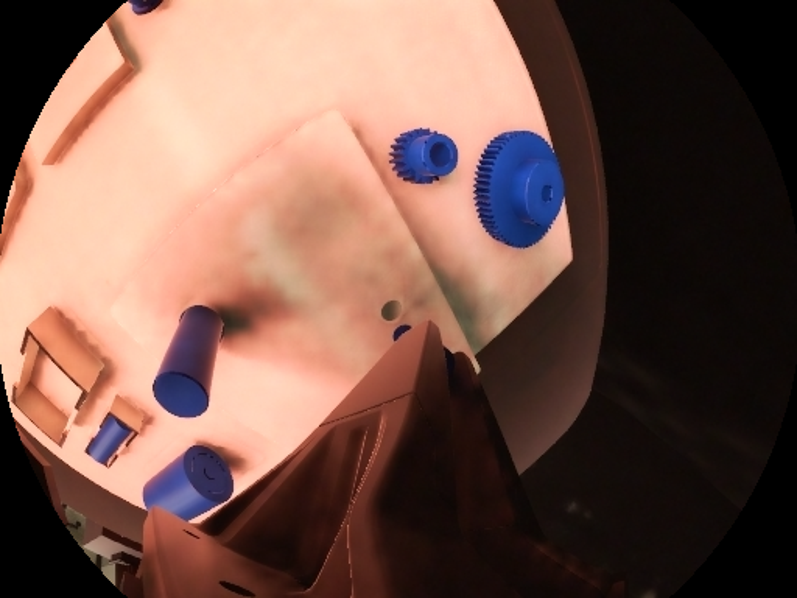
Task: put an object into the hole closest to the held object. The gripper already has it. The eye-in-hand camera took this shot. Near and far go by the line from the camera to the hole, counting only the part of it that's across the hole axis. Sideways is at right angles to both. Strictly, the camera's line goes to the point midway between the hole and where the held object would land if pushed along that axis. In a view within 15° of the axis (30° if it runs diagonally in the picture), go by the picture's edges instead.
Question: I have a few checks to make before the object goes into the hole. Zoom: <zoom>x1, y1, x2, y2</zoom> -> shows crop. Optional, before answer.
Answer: <zoom>310, 250, 470, 410</zoom>
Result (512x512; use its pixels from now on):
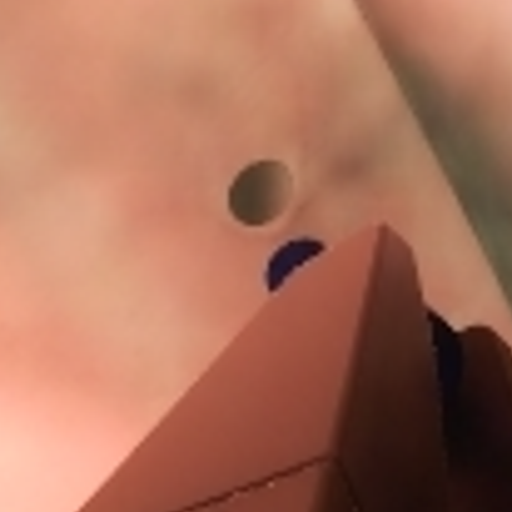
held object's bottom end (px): (299, 270)
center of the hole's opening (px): (262, 193)
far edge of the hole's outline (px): (281, 214)
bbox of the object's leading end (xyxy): [265, 236, 332, 304]
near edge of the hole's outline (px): (242, 171)
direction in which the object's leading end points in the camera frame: [-0.29, -0.21, 0.93]
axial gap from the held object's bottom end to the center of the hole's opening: 14 mm
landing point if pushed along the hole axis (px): (248, 212)
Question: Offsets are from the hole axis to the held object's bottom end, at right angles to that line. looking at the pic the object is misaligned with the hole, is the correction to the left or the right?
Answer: to the right
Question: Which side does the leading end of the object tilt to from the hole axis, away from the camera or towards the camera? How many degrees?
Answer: Can't tell exactly from this view: somewhere between 13° towards and 18° away. A closer look or another angle would help.
